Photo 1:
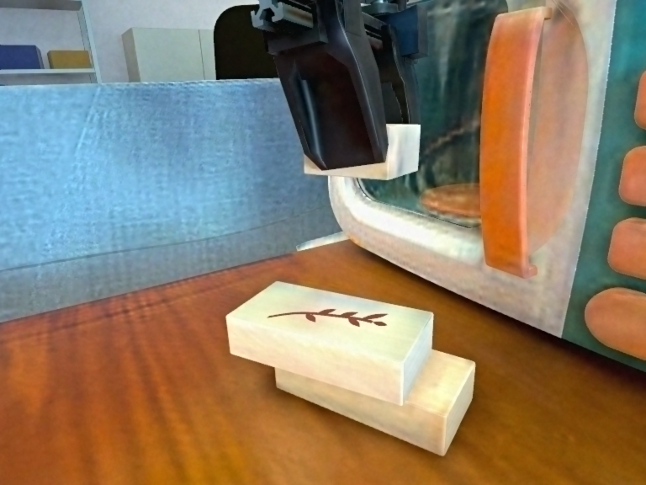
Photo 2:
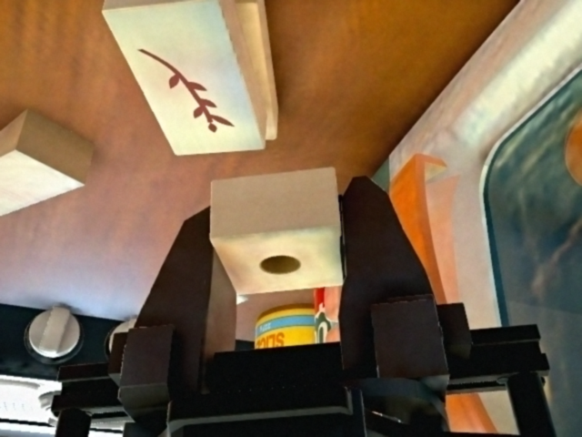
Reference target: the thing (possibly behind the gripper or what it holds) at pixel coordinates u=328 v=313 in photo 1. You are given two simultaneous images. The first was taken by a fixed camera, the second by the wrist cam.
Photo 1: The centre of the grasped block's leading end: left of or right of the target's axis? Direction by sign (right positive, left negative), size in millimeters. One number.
+12.4
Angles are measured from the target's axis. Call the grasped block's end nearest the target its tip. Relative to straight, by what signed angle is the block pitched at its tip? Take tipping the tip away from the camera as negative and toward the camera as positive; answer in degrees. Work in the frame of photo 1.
+4°
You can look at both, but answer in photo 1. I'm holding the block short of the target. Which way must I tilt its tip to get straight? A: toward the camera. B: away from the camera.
B
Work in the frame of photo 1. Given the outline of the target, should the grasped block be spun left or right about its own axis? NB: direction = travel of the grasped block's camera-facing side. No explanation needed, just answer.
right
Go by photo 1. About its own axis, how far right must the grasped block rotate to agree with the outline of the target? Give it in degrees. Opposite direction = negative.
+2
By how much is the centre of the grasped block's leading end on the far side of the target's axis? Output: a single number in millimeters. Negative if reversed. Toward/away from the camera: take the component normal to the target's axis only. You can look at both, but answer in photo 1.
+24.3
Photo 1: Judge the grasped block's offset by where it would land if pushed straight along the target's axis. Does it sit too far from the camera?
Yes.
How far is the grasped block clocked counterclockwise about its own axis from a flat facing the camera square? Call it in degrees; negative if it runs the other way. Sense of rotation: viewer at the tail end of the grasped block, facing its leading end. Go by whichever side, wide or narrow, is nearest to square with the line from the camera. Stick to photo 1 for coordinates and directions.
-25
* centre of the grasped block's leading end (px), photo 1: [362, 172]
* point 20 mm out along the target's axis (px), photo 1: [326, 256]
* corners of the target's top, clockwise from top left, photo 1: [223, 315], [276, 280], [434, 311], [404, 362]
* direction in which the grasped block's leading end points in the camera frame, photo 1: [0.00, 0.96, 0.28]
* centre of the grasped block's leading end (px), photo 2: [281, 207]
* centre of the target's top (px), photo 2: [193, 89]
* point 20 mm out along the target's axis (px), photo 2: [185, 144]
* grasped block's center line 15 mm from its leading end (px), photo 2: [283, 260]
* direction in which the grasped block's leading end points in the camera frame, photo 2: [-0.04, -0.85, 0.52]
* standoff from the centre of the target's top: 41.5 mm
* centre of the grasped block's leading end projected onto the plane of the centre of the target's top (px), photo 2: [286, 83]
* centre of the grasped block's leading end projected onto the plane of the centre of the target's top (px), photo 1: [363, 282]
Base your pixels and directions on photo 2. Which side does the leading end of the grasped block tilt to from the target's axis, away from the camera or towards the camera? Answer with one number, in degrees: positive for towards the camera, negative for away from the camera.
-1
